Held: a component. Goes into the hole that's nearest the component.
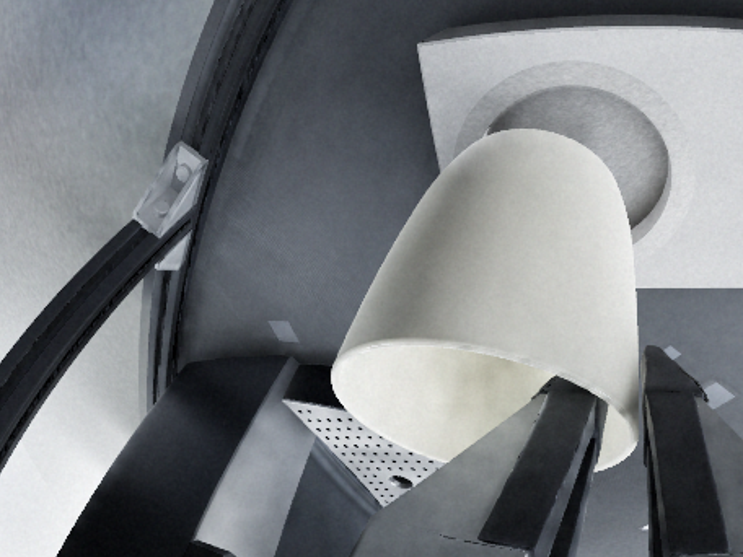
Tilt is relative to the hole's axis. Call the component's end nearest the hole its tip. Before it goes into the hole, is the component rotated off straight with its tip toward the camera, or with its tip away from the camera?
It's rotated with its tip toward the camera.
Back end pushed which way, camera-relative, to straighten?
Toward the camera.
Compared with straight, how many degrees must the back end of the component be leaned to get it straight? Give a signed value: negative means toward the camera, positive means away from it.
-14°
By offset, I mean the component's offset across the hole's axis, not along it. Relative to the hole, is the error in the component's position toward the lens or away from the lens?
Away from the lens
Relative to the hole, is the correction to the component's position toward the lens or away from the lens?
Toward the lens
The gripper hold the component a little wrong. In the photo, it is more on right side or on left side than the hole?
Left side
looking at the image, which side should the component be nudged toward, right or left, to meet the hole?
right
